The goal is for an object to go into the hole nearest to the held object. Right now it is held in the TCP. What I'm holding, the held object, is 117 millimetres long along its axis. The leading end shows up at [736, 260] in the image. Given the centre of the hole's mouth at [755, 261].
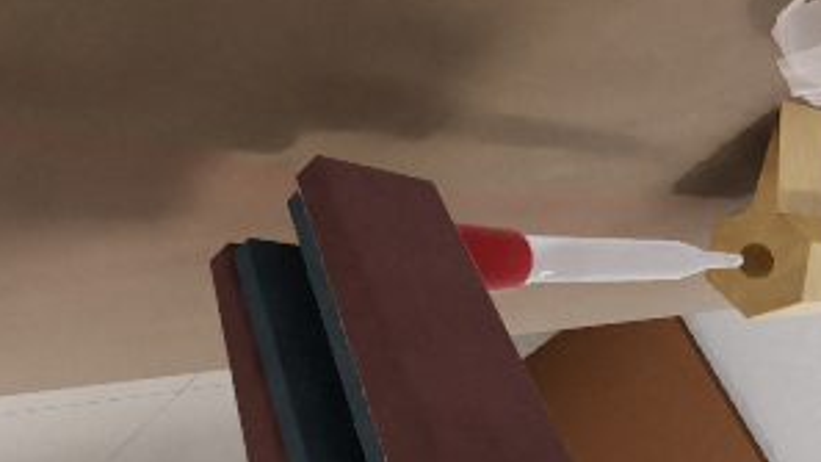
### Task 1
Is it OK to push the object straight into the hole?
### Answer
Yes. It's lined up and straight, so push it straight in.
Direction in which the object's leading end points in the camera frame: [0.68, 0.12, 0.72]
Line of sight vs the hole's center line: 23.3°
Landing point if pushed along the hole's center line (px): [758, 260]
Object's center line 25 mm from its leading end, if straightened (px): [678, 260]
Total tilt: 0.1°
